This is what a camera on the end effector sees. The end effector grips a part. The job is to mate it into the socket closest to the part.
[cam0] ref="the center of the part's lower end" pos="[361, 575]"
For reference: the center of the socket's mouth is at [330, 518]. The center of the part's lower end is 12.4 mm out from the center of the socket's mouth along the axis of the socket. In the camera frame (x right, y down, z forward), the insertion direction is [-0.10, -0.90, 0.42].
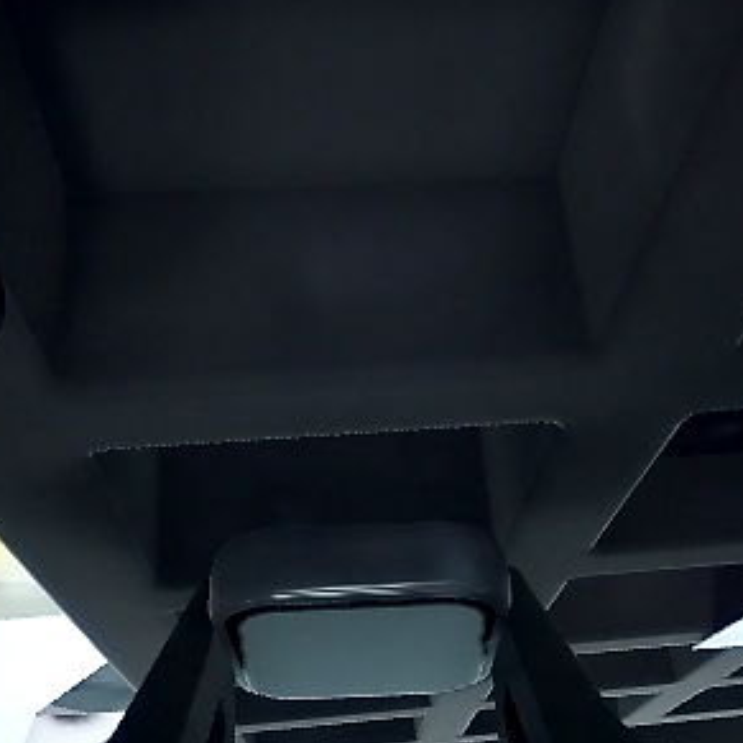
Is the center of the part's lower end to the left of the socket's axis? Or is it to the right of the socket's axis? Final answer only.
right
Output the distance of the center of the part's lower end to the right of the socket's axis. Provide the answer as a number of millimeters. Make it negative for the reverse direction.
4
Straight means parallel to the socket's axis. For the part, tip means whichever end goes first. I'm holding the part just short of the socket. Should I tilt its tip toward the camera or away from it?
Toward the camera.
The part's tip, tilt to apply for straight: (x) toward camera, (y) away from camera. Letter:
x
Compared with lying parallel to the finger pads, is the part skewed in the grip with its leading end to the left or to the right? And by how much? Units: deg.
0.4° right
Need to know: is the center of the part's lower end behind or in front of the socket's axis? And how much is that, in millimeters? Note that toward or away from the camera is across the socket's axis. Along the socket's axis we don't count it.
10 mm in front
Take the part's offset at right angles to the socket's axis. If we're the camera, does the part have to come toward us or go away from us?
away from us
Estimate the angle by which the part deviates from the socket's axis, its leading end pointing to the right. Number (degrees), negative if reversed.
3.0
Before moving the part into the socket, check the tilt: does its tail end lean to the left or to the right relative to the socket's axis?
left
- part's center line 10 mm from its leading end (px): [363, 646]
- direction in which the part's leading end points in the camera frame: [-0.05, -0.86, 0.50]
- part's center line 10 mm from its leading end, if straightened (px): [367, 648]
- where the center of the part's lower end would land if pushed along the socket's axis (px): [354, 491]
